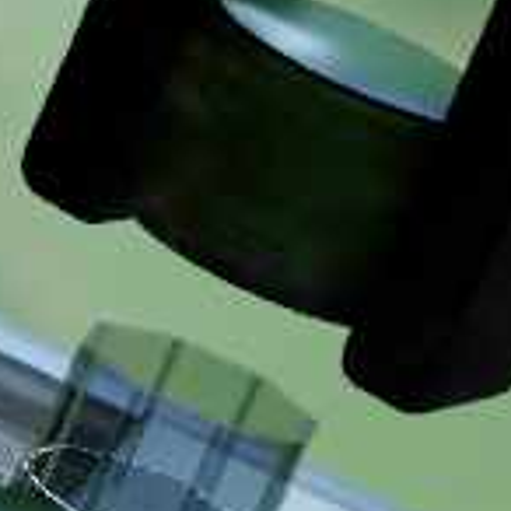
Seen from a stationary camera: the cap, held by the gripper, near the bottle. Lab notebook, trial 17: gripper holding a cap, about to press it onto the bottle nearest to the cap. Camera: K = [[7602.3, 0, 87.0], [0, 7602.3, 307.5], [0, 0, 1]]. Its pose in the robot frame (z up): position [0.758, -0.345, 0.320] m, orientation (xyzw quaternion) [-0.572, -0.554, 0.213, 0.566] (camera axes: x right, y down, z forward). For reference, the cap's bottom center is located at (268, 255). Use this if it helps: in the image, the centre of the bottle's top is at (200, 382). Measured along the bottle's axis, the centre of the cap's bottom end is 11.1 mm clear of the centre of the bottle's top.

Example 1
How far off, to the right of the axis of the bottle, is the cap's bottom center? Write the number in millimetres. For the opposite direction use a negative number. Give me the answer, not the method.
1

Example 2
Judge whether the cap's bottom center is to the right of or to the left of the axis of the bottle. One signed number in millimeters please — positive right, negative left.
1

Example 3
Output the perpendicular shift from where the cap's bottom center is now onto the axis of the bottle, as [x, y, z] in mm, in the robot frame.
[1.3, -1.6, 0.0]

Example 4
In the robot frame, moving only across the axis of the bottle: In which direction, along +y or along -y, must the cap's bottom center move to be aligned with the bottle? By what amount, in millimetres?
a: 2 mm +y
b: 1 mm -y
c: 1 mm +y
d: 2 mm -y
d

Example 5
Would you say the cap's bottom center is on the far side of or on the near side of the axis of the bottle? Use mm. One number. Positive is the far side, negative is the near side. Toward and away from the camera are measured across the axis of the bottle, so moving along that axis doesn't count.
2

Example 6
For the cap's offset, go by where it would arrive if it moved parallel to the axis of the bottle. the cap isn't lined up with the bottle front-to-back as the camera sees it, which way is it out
back, away from the camera

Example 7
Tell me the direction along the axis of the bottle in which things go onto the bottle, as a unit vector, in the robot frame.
[0.00, 0.00, -1.00]

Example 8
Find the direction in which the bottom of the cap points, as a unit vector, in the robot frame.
[-0.01, -0.01, -1.00]
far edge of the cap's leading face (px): (284, 217)
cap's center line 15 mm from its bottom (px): (345, 85)
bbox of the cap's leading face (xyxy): [116, 178, 419, 334]
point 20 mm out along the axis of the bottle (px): (300, 154)
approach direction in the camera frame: [-0.38, 0.88, 0.27]
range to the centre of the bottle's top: 59.4 cm
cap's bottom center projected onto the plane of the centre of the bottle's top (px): (213, 380)
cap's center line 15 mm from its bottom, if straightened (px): (343, 84)
